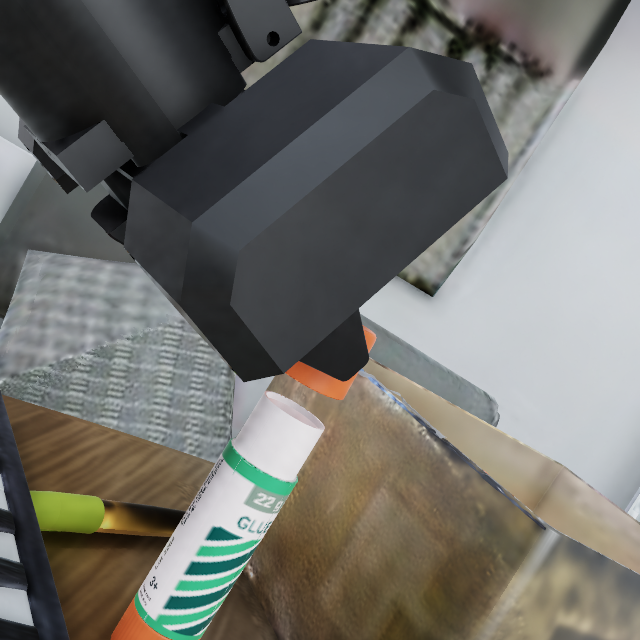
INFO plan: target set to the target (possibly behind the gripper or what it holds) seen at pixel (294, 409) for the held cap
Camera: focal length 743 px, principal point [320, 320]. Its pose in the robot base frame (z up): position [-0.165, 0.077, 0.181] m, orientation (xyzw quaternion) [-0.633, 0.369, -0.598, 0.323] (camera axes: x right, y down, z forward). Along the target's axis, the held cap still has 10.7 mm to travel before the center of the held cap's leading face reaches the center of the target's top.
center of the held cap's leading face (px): [308, 379]
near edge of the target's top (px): [291, 416]
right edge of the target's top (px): [325, 428]
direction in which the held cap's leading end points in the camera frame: [-0.48, 0.87, 0.08]
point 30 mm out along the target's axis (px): [343, 330]
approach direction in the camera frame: [-0.52, 0.85, 0.08]
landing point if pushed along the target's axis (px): [290, 407]
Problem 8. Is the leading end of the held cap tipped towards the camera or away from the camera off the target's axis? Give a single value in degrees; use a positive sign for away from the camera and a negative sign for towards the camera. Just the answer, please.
0
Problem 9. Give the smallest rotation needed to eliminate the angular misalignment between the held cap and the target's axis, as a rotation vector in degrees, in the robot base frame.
[2, 0, 0]
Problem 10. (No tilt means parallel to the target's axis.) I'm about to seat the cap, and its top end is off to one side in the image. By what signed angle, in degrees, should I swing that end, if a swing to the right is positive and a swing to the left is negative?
2°
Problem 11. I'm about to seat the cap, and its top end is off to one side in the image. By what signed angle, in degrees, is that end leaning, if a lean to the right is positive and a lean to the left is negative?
-2°
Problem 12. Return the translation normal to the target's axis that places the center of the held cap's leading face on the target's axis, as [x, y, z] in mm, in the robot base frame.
[0.7, -1.5, 0.0]
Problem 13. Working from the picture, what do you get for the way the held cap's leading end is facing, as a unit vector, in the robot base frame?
[0.00, -0.04, -1.00]
